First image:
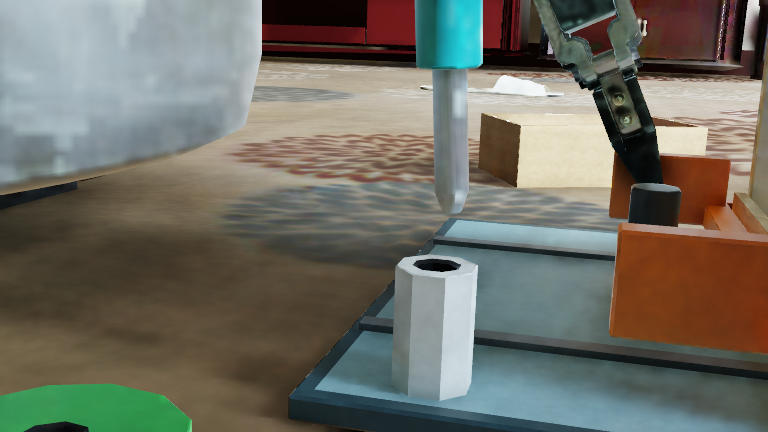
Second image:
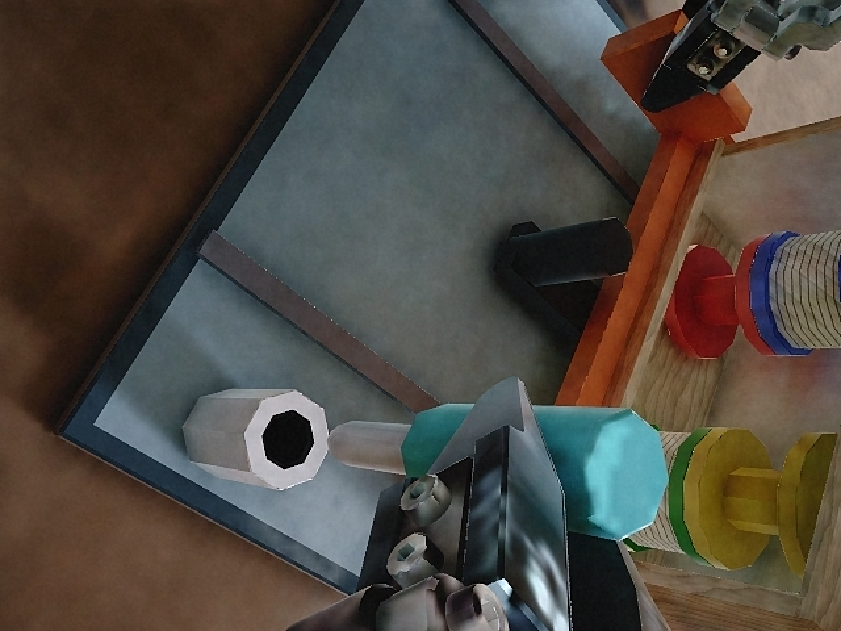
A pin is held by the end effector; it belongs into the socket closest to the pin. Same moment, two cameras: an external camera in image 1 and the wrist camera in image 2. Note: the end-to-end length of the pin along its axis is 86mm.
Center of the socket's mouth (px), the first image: [437, 265]
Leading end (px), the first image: [452, 211]
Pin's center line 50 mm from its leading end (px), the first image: [449, 30]
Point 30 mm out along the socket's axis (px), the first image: [441, 160]
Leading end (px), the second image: [336, 441]
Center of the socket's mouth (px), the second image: [288, 439]
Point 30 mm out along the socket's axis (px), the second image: [358, 446]
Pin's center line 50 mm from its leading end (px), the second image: [472, 456]
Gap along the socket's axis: 15.3 mm
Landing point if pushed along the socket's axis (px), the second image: [302, 438]
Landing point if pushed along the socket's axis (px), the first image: [449, 264]
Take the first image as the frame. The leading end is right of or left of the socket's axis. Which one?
Right
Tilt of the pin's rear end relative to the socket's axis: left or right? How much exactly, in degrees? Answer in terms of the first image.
Left, 4°
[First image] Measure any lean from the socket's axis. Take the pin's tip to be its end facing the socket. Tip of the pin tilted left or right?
Right
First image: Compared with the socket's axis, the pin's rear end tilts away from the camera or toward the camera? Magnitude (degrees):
Toward, 1°
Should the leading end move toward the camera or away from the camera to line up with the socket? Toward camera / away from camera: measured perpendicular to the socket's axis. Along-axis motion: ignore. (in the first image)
Toward
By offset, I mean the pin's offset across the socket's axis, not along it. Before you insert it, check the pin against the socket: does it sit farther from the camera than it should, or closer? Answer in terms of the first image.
Farther
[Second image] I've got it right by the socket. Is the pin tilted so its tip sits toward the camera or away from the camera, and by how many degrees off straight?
Tip away from the camera, 4°
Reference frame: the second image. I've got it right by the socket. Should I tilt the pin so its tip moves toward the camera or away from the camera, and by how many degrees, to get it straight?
Tip toward the camera, 4°
